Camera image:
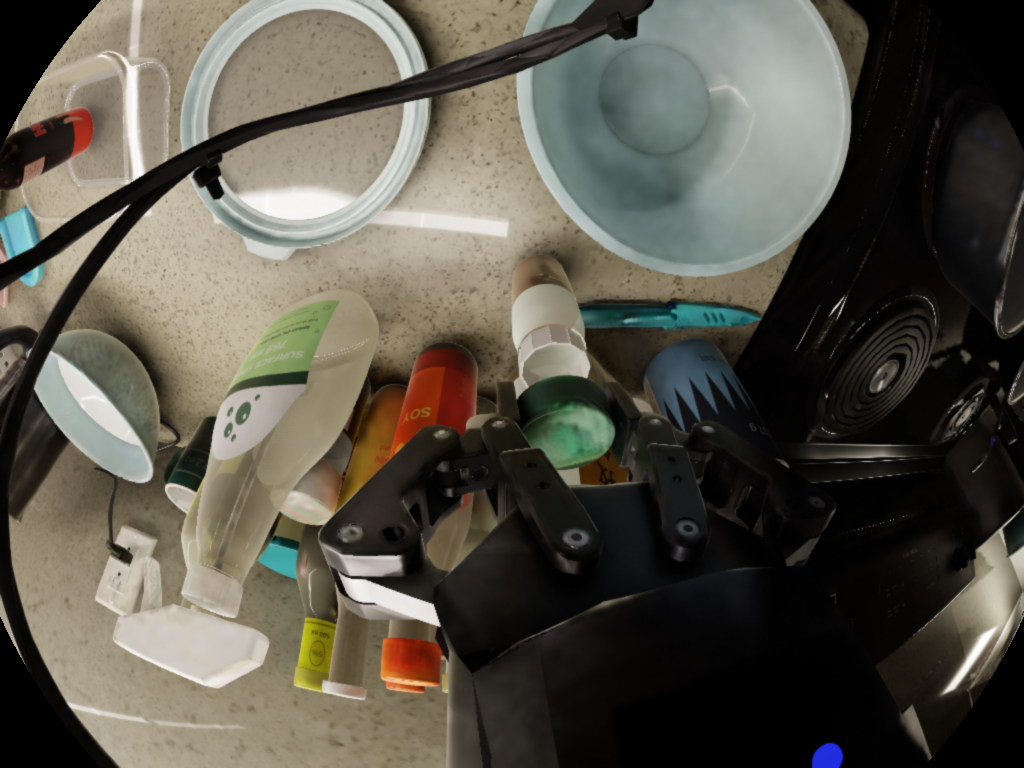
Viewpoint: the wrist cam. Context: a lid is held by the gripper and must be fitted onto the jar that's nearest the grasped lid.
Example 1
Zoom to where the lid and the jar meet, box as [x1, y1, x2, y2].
[440, 280, 640, 480]
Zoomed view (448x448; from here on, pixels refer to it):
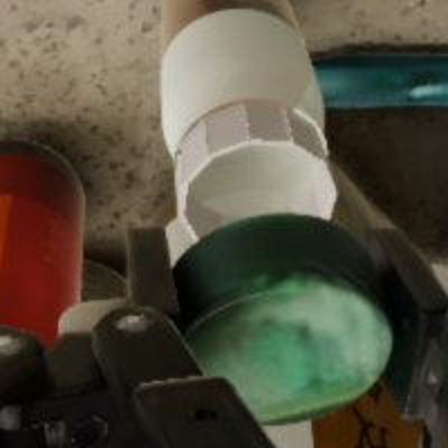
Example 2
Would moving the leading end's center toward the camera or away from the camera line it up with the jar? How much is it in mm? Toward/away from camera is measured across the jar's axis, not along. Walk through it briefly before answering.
Leading end at [270, 293], jar at [257, 203]
Gap along the axis ≈ 34.2 mm
Pushed straight on, it lands at [251, 180]
Its miss has a component of 23.7 px toward the camera
Scale that way ≈ 3.44 px/mm
Offset = 23.7 / 3.44 = 6.9 mm
=> 6.9 mm away
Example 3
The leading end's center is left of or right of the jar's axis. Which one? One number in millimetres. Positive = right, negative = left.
-0.4
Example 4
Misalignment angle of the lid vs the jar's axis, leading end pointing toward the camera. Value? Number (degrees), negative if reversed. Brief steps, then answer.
If it were straight, the lid would be seen about 47° from end-on
It's seen about 48° from end-on
Its tail end leans 48 - 47 = 1° away from the camera, so its leading end points toward the camera
=> 1
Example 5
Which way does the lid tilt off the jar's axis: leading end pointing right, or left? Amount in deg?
1 deg left
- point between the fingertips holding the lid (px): [261, 270]
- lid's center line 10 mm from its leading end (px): [277, 333]
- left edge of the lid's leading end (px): [162, 311]
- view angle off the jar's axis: 41 deg
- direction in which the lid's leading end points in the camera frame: [-0.04, -0.68, 0.73]
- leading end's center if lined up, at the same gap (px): [276, 316]
